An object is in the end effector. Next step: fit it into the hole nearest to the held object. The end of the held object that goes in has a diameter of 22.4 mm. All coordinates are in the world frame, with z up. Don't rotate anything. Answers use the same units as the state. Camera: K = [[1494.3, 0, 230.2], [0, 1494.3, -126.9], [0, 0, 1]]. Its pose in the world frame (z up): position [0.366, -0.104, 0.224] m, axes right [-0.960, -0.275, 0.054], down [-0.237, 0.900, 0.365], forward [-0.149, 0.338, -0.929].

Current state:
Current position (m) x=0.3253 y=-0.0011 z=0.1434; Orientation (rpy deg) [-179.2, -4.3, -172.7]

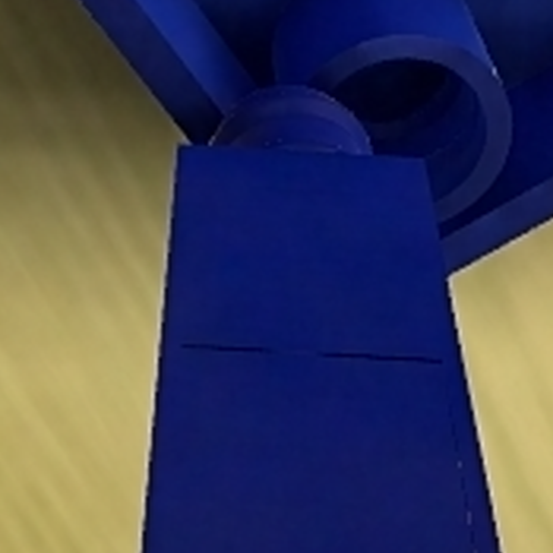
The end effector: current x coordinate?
0.3253

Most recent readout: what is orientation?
[-179.2, -4.3, -172.7]
